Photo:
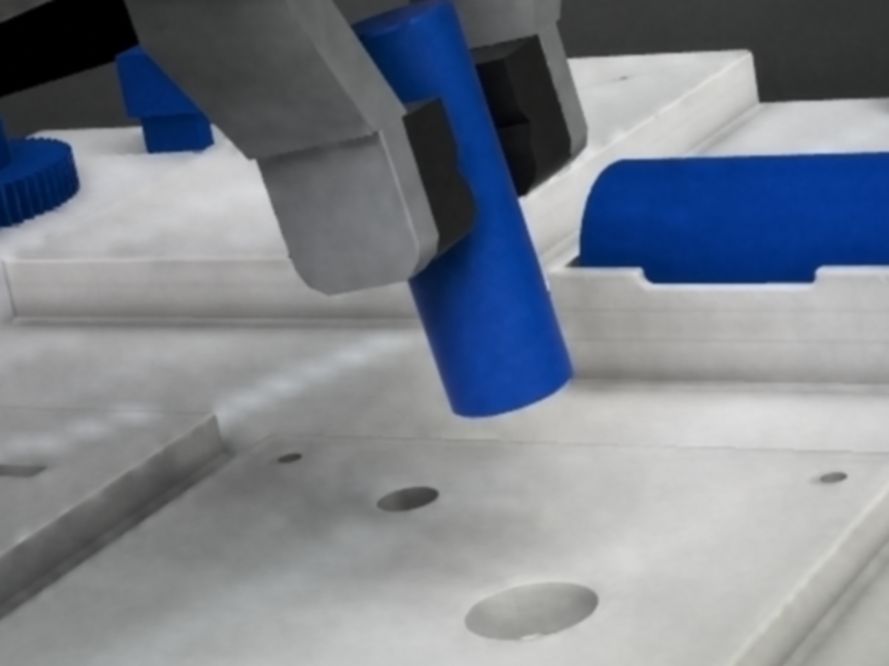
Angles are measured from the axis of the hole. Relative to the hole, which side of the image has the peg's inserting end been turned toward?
Right

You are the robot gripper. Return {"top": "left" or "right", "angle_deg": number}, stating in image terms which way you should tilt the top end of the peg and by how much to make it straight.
{"top": "right", "angle_deg": 8.2}

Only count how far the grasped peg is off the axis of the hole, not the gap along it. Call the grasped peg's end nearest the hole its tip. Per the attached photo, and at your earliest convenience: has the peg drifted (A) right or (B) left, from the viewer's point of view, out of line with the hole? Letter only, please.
A

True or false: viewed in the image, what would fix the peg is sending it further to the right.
False

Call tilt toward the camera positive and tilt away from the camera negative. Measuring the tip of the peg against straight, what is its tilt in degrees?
+3.1°

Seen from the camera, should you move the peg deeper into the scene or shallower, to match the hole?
Deeper

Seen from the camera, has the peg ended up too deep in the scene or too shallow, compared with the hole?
Too shallow
